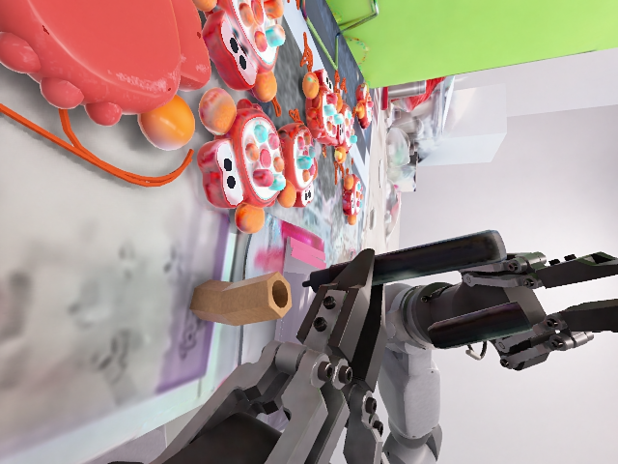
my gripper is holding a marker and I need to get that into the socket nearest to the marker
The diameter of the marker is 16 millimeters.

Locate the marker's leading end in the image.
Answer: [302, 284]
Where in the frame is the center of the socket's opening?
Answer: [280, 293]
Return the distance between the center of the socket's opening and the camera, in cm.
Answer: 18.3 cm
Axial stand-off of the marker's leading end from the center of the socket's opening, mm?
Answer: 23.4 mm
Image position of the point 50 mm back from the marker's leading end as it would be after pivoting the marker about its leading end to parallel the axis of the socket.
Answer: [384, 266]
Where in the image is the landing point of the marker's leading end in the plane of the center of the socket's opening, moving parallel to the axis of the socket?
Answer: [270, 292]
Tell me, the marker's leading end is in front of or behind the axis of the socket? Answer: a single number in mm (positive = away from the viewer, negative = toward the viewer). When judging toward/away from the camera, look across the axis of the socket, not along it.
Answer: -10.6
